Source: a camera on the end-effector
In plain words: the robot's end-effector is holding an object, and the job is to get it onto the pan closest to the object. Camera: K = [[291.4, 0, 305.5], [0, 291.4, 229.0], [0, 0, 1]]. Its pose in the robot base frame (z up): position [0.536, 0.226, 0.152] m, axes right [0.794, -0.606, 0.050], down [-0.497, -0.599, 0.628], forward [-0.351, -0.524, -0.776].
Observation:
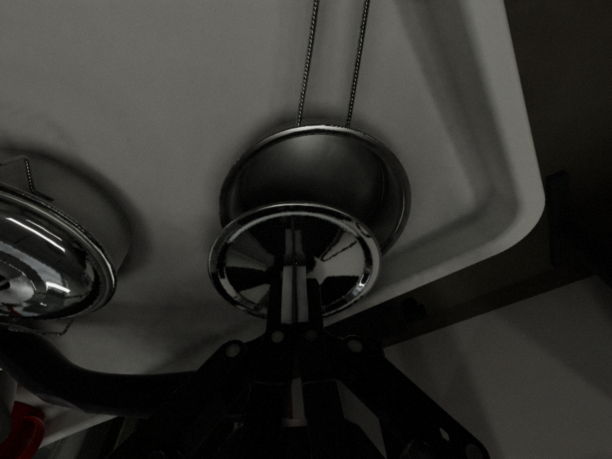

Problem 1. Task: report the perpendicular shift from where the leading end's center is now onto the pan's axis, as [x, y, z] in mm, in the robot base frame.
[30.1, 20.8, 0.0]

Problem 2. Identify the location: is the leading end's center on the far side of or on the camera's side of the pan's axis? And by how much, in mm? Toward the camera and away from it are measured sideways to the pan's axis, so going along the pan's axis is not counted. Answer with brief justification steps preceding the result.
Leading end at (295, 269), pan at (315, 219)
Gap along the axis ≈ 1.9 mm
Pushed straight on, it lands at (295, 267)
Its miss has a component of 45.7 px away from the camera
Scale that way ≈ 1.34 px/mm
Offset = 45.7 / 1.34 = 34.1 mm
So: far side, 34.1 mm

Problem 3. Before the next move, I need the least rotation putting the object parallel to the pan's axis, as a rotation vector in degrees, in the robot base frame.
[0, 0, 0]

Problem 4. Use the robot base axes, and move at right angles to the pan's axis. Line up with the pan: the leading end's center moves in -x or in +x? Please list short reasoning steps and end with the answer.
Move right ≈ 13.0 mm, along [0.82, -0.57, 0.00]
Move away from the camera ≈ -34.2 mm, along [-0.57, -0.82, 0.00]
x: 13.0 × 0.82 + -34.2 × -0.57 = 30.2 mm
So: +x

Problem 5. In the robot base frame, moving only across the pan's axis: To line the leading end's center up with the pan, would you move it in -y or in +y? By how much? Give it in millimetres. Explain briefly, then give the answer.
Move right ≈ 13.0 mm, along [0.82, -0.57, 0.00]
Move away from the camera ≈ -34.2 mm, along [-0.57, -0.82, 0.00]
y: 13.0 × -0.57 + -34.2 × -0.82 = 20.6 mm
So: +y, 20.6 mm

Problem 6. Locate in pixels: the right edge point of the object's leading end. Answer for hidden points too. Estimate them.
(379, 263)

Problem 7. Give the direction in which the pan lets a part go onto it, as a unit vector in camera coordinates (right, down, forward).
[-0.05, -0.63, 0.78]

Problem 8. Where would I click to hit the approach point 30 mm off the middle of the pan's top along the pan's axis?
(321, 261)

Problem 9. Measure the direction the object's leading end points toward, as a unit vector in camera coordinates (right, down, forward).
[-0.05, -0.64, 0.77]
